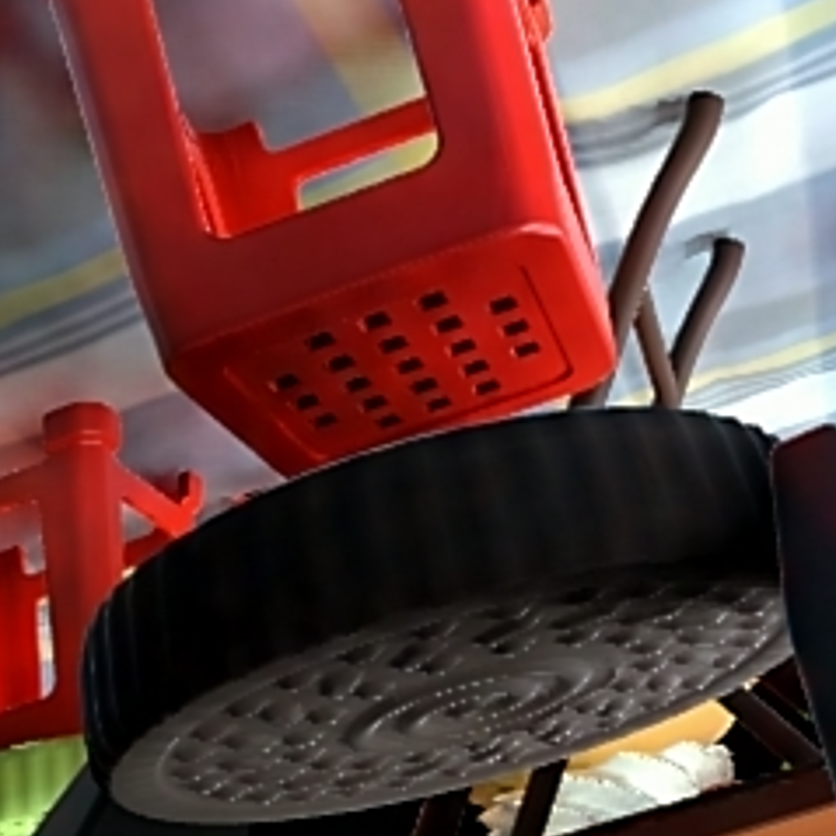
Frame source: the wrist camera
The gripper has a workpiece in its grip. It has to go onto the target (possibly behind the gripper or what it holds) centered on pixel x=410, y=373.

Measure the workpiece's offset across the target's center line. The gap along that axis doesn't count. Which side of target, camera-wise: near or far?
Near.
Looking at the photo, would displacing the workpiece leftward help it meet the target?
No
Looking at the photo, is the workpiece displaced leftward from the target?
Yes
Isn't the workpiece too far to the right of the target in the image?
No
